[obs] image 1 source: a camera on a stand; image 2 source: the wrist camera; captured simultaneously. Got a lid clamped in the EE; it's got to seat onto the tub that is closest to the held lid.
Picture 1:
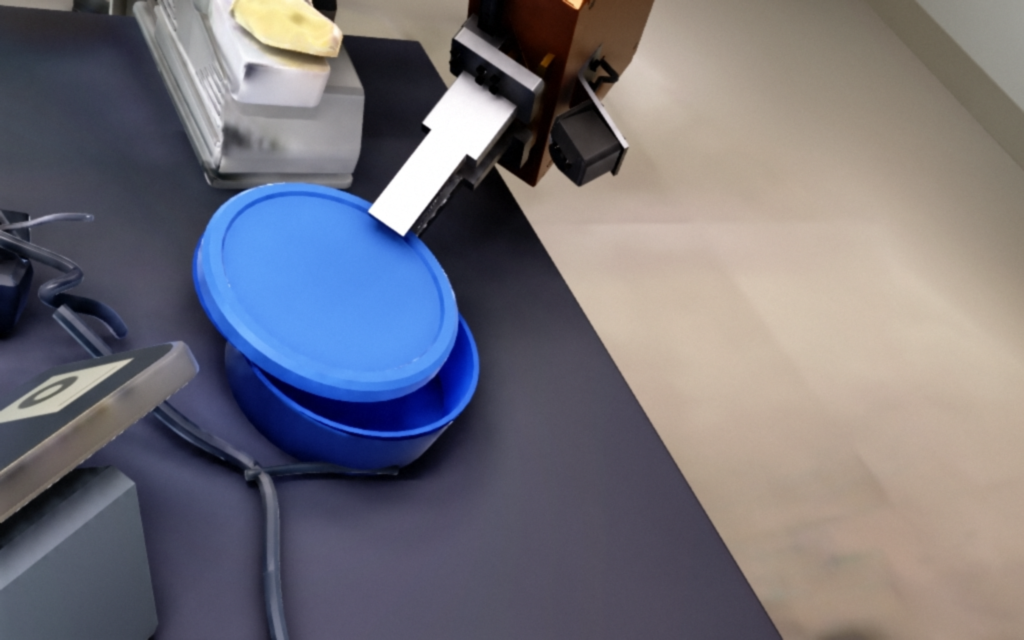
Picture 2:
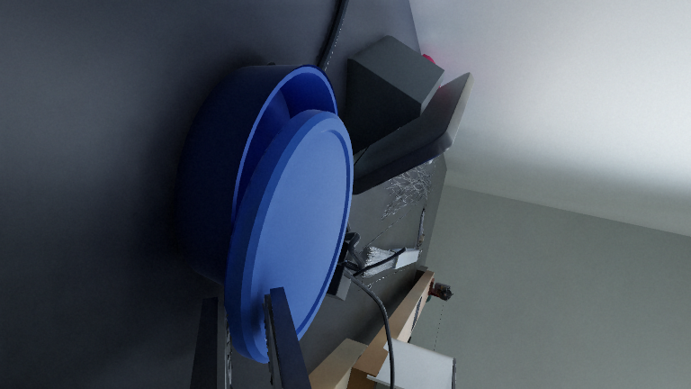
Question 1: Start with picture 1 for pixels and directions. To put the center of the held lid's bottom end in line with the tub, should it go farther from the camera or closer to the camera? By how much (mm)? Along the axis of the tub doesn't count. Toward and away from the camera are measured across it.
closer, 11.6 mm
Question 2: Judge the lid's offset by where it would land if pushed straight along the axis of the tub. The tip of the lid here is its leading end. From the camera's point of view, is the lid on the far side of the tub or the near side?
The far side
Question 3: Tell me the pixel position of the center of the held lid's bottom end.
(328, 293)
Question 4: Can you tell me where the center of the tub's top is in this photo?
(358, 333)
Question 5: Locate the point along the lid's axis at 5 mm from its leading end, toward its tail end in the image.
(332, 283)
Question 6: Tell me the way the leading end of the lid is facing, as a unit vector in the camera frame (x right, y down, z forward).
[-0.40, 0.67, 0.63]
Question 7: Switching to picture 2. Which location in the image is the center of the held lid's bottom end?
(293, 231)
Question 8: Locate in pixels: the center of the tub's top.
(297, 185)
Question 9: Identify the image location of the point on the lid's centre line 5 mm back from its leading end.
(304, 234)
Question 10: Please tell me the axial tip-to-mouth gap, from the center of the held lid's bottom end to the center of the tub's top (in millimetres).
1.1 mm
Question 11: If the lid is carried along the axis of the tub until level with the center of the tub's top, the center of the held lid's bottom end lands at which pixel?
(291, 231)
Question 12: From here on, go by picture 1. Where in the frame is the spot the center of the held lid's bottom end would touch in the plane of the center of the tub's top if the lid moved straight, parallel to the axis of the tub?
(327, 295)
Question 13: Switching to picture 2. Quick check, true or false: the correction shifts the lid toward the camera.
True
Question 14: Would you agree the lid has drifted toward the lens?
No
